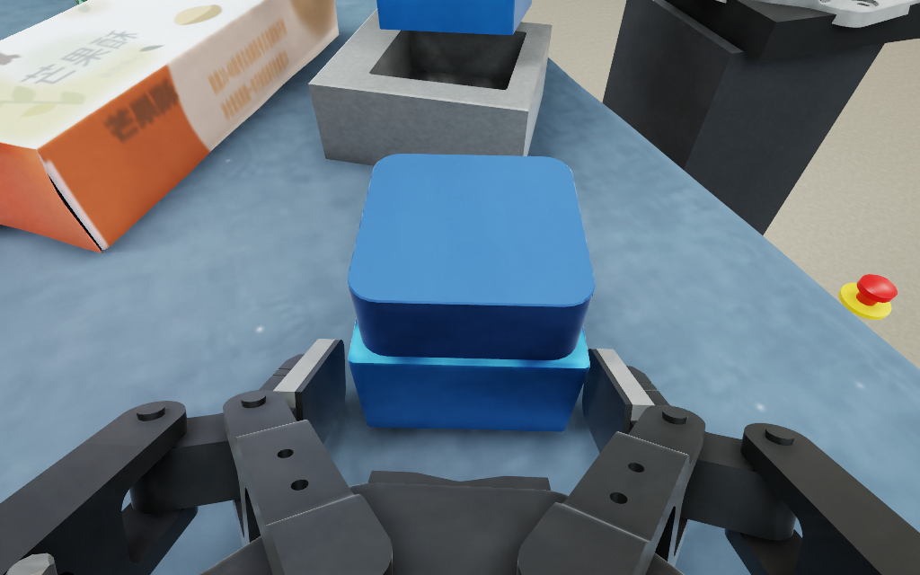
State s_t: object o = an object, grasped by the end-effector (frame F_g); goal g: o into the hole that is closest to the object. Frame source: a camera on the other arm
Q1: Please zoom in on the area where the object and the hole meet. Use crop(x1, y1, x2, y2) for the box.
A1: crop(310, 0, 600, 290)
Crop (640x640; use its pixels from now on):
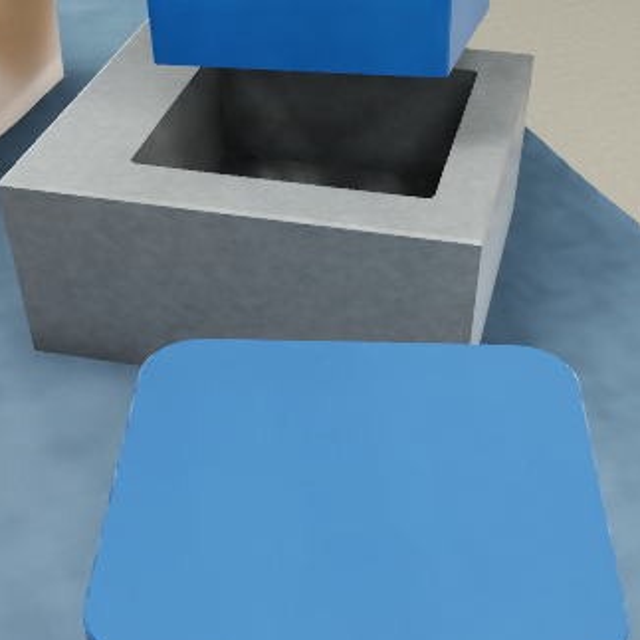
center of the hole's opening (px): [314, 113]
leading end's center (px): [331, 33]
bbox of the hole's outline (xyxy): [126, 44, 478, 199]
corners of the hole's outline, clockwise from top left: [217, 44], [478, 70], [433, 199], [126, 162]
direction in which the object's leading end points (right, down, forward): [0.02, 0.75, 0.66]
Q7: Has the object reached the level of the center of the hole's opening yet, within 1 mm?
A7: no
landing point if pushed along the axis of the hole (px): [331, 75]
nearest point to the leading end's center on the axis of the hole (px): [313, 70]
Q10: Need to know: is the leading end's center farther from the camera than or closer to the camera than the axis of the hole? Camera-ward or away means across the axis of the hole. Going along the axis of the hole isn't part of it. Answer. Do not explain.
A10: farther
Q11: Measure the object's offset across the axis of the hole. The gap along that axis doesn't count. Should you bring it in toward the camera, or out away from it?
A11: In toward the camera
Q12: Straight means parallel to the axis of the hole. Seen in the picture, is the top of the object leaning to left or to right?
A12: left
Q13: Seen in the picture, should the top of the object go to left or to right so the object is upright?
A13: right
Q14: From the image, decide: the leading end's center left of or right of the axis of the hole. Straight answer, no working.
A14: right
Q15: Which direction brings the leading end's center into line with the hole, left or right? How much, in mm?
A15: left, 4 mm
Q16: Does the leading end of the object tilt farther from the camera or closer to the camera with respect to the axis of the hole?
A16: closer
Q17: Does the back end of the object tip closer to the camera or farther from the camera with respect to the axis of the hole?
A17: farther
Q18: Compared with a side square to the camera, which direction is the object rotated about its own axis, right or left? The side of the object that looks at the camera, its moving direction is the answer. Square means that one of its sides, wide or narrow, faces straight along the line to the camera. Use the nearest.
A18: left
